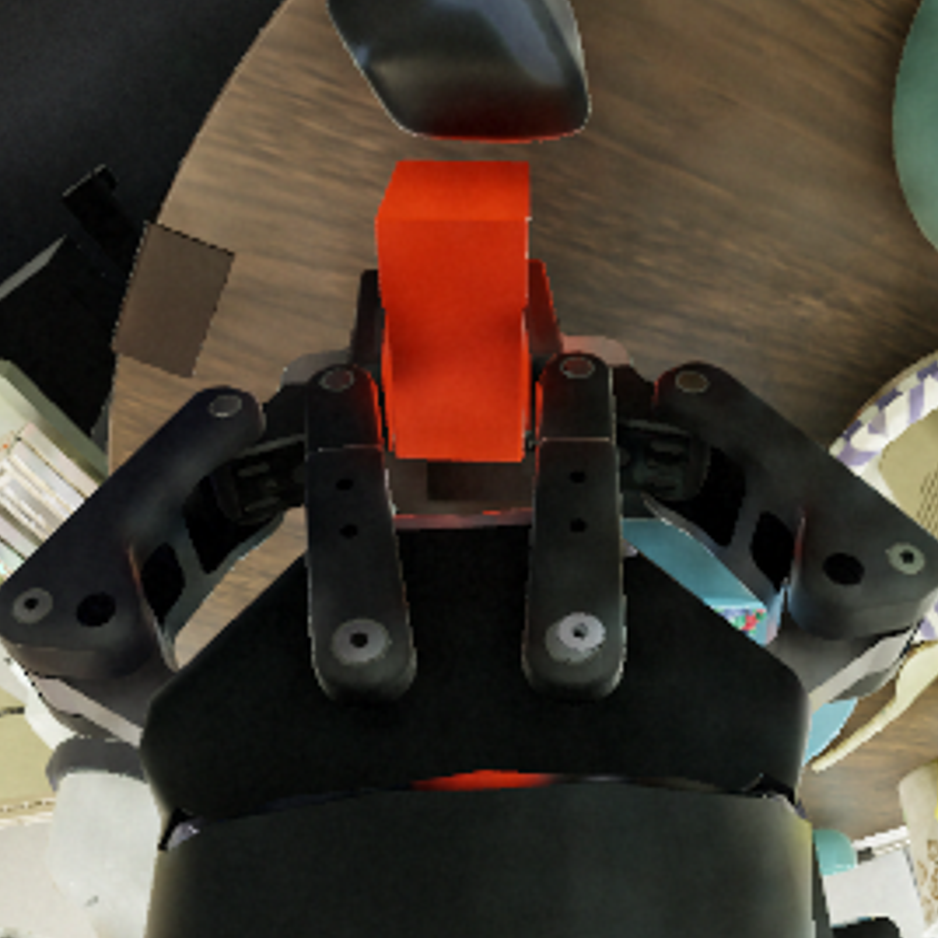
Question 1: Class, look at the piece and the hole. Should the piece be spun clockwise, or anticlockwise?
anticlockwise
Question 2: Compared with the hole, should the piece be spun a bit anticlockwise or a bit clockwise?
anticlockwise
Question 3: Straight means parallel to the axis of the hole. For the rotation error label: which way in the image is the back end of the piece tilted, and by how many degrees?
Left, 3°
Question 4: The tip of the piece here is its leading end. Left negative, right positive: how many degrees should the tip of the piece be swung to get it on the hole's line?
-3°
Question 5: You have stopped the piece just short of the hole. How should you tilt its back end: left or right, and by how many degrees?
Right, 3°
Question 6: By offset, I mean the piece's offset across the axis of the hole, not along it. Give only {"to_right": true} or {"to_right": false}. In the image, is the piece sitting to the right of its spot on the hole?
{"to_right": false}
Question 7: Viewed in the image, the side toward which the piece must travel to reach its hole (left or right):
Right
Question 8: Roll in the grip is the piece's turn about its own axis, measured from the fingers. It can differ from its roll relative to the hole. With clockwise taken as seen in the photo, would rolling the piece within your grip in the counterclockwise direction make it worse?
No
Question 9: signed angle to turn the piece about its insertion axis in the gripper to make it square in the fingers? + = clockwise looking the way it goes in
-7°
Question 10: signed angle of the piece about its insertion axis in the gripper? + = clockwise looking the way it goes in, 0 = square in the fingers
+7°
